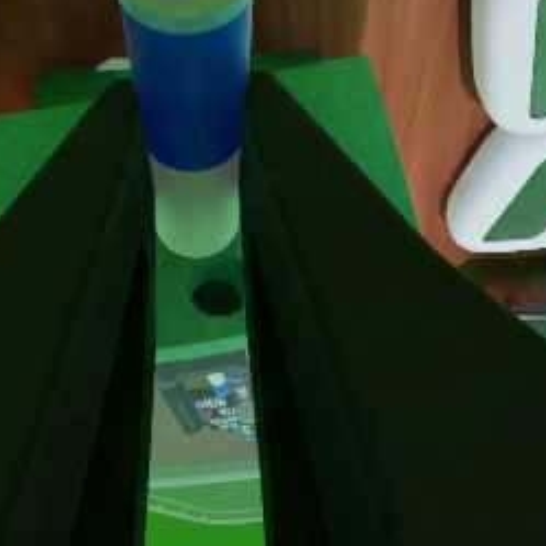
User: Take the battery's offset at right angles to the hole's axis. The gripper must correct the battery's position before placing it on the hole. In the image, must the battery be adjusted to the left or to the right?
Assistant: To the right
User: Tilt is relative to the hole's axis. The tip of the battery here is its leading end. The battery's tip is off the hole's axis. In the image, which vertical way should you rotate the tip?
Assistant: Up
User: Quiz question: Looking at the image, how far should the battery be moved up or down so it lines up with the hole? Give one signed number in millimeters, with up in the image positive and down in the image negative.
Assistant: -2.7 mm
